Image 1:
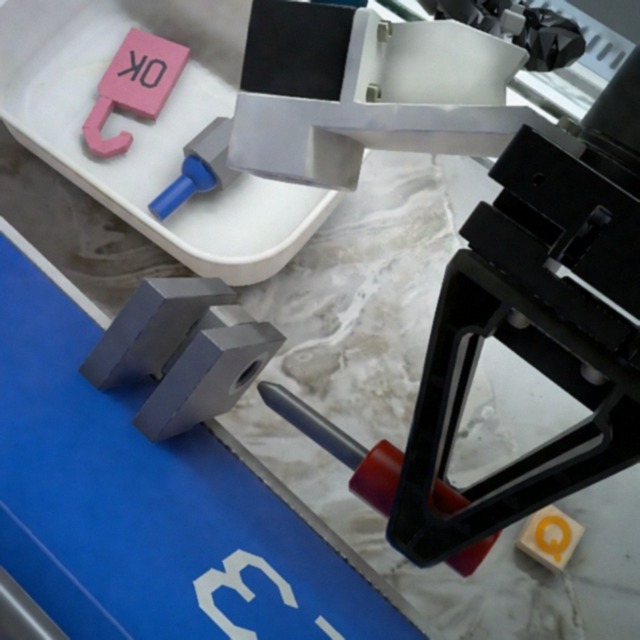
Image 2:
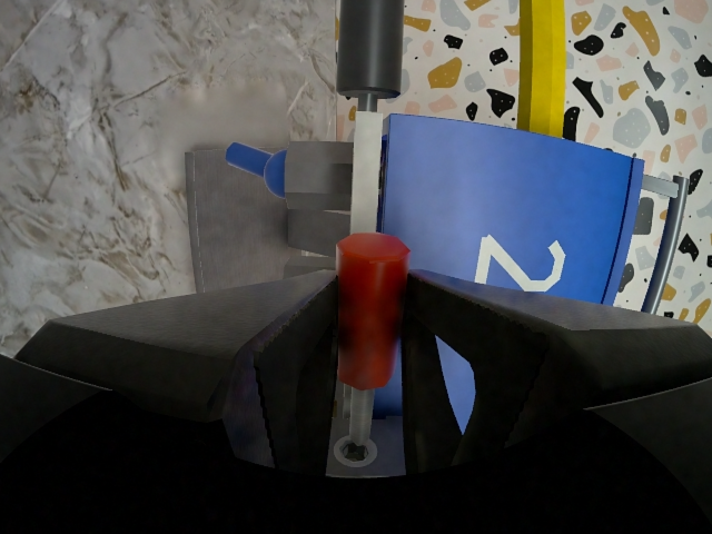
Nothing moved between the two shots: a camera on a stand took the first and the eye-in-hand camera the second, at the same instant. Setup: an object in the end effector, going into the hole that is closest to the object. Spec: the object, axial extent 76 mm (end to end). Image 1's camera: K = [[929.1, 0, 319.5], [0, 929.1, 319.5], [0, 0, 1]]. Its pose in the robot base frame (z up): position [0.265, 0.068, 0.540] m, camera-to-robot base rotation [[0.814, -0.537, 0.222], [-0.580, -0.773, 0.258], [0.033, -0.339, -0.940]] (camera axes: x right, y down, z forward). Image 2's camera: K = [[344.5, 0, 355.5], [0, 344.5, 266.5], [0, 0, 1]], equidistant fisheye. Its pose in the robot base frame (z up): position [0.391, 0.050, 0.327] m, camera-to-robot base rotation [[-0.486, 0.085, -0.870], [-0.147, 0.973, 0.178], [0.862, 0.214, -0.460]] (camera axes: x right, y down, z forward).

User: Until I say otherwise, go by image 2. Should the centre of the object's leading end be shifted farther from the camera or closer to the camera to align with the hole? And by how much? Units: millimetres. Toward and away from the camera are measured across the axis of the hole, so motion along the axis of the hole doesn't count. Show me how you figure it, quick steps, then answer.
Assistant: Image 2: leading end at (358, 443), hole at (355, 450)
Image 1: leading end at (259, 384), hole at (248, 373)
Let g be the gap along the axis, d the offset away from image 2's camera, and s the offset to the right in image 2
s ≈ 1.0 mm
In image 2 it looks 2.8 mm out along the axis: 0.63 g + 0.78 d = 2.8
In image 1 it looks 4.2 mm out along the axis: 0.97 g + 0.06 d - 0.22 s = 4.2
Solving: g = 4.6 mm, d = -0.1 mm
Answer: 0.1 mm farther
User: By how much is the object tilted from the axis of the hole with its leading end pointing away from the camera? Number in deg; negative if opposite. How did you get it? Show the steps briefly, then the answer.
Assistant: If it were straight, the object would be seen about 40° from end-on
It's seen about 35° from end-on
Its rear end leans 40 - 35 = 5° closer to the camera, so its leading end points farther from the camera
Answer: 5
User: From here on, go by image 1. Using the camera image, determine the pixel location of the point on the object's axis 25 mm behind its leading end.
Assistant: (330, 437)
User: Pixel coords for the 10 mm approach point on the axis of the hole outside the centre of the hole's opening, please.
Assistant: (274, 397)
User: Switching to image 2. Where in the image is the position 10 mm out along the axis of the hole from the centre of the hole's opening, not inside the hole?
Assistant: (356, 432)
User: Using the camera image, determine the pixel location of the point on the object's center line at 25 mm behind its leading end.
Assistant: (362, 398)
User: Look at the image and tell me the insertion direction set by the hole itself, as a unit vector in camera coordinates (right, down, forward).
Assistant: [-0.05, 0.94, 0.35]
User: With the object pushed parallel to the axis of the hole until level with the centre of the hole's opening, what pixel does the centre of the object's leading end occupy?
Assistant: (358, 450)
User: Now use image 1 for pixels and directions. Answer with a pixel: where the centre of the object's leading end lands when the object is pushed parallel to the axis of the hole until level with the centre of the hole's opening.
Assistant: (247, 373)
